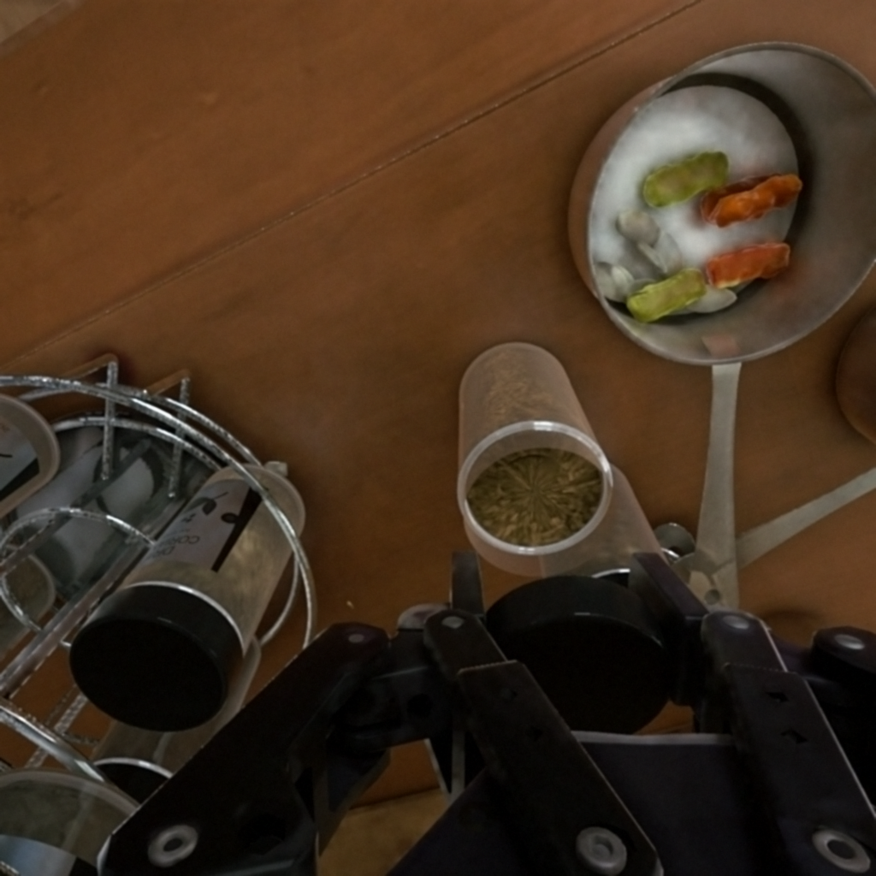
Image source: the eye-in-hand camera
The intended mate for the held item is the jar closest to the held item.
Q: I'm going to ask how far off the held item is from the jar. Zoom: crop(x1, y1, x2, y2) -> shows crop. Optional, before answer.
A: crop(340, 330, 860, 850)
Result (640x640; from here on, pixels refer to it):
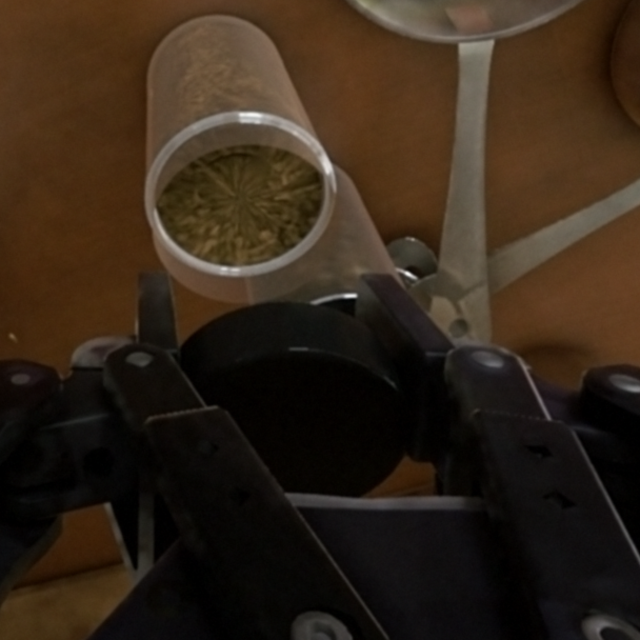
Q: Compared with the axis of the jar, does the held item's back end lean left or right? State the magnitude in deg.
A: 1 degree left
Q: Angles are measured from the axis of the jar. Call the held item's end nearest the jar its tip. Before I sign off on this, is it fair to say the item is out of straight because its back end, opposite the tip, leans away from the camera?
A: Yes
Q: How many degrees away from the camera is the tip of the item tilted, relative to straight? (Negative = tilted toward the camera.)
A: -2°
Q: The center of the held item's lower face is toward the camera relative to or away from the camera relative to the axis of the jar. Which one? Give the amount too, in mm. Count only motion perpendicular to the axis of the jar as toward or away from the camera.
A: 23 mm away
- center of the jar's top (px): (240, 202)
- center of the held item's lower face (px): (278, 387)
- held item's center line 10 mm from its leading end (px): (286, 429)
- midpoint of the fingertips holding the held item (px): (261, 310)
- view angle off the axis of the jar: 32 degrees
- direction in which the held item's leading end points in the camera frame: [0.04, -0.47, 0.88]
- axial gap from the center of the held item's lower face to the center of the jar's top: 33 mm
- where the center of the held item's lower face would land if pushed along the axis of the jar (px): (256, 283)
